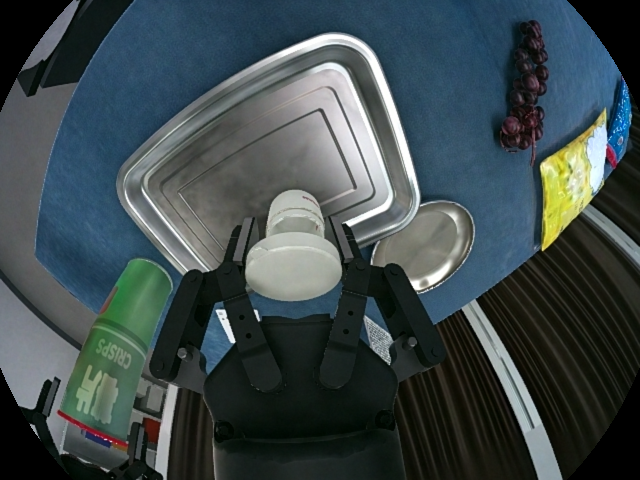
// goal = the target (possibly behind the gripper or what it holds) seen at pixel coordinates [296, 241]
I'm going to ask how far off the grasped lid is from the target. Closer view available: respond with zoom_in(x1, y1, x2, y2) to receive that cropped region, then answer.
zoom_in(170, 150, 380, 360)
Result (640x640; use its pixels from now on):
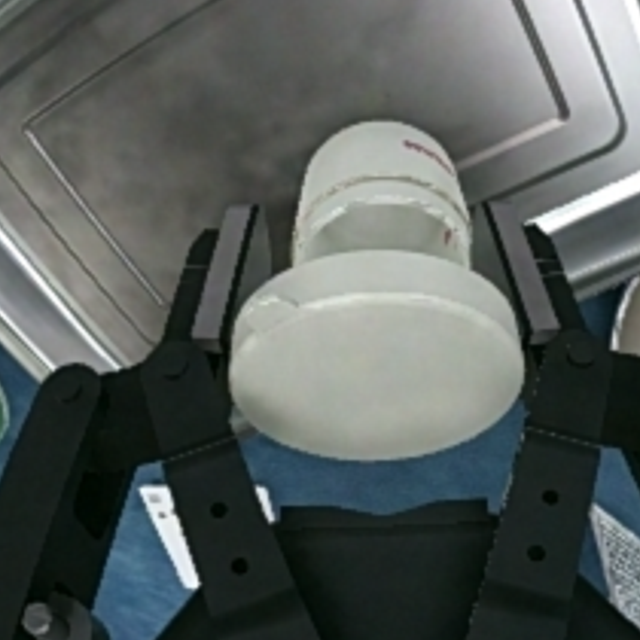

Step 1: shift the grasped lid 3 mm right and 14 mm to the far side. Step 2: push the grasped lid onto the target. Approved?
No. Tilt the grasped lid's rear end 13° to the near side, pivoting on its leading end. Then make that move, and slide it straight on.
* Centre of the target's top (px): [384, 277]
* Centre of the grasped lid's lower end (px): [375, 347]
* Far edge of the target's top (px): [387, 348]
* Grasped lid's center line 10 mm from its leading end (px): [377, 392]
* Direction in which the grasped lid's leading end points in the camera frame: [-0.11, -0.74, 0.66]
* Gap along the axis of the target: 43 mm
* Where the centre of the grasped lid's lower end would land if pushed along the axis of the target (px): [371, 228]
